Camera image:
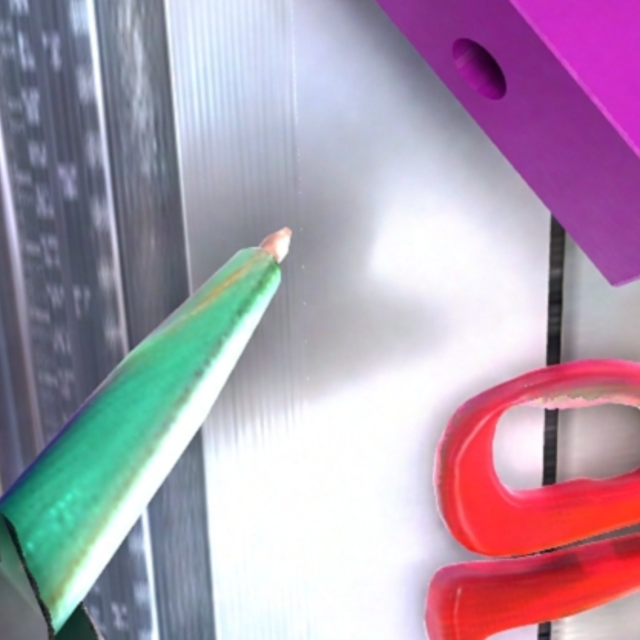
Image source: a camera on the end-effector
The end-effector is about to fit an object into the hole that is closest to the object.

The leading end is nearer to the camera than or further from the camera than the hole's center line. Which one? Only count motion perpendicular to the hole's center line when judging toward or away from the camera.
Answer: further
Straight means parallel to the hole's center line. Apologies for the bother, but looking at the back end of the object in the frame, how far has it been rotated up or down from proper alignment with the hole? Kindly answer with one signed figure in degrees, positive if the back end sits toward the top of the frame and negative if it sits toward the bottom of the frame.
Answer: -9.8°
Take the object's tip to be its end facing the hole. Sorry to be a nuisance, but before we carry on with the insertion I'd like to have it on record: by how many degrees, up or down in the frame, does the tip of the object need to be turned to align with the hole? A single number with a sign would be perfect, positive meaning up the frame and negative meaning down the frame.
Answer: -9.8°
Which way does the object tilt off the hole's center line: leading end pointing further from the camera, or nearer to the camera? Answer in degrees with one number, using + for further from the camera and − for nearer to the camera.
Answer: 21.1
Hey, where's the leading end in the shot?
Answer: [287, 230]
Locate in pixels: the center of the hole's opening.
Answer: [478, 69]
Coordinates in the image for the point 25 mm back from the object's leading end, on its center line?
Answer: [204, 337]
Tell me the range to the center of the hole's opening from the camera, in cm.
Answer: 22.8 cm
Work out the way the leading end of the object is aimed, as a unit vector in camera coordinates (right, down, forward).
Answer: [0.55, -0.70, 0.46]
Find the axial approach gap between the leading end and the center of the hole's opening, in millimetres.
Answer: 38.9
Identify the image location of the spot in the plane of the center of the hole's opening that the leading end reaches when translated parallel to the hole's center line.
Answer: [469, 79]
